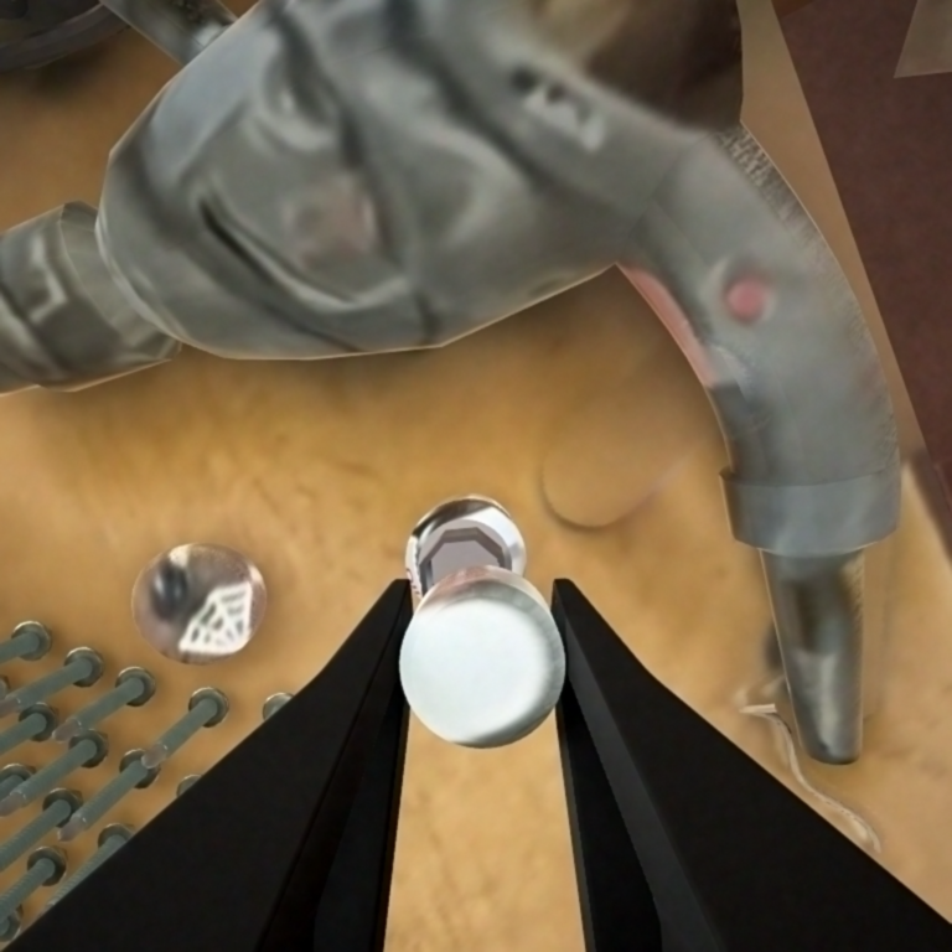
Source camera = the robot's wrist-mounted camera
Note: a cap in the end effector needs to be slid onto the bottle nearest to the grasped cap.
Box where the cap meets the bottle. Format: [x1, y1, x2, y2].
[380, 480, 660, 760]
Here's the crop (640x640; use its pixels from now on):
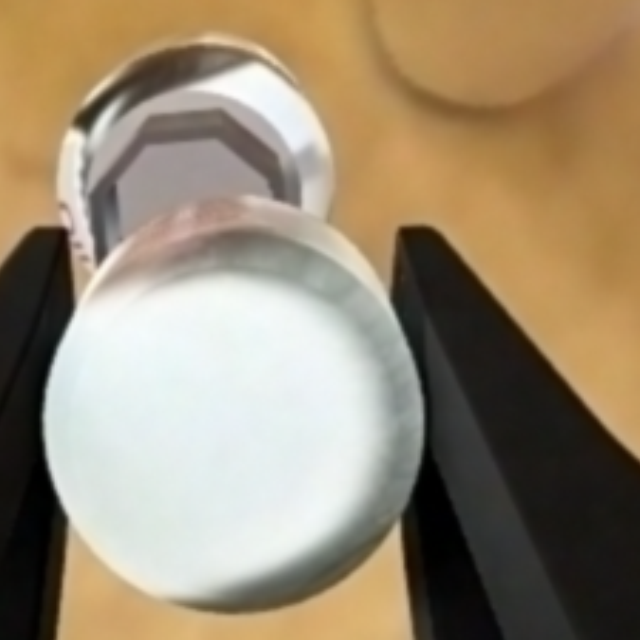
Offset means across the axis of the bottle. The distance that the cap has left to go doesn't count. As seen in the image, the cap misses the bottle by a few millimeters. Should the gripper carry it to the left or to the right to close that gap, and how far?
To the left, 4.6 mm
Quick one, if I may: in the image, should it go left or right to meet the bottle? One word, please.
left
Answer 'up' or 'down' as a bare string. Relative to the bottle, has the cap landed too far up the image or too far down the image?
down
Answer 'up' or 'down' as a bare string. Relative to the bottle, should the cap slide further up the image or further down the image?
up
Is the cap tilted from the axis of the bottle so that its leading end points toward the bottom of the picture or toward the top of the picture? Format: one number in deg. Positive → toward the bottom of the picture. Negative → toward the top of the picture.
4
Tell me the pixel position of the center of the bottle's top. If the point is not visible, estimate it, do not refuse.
(189, 225)
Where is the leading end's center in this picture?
(235, 359)
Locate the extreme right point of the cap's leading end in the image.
(400, 360)
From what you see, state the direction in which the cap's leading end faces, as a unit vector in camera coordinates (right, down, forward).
[0.02, 0.04, 1.00]
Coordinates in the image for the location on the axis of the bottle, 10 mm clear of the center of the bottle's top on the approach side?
(186, 246)
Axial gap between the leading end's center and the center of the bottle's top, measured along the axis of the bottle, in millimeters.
Can't tell exactly from nearly end-on: probably 22 to 38 mm. A look from the side would settle it.
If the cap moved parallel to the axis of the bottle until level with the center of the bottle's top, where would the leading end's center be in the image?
(233, 277)
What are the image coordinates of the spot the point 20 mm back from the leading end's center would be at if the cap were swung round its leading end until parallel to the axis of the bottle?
(236, 446)
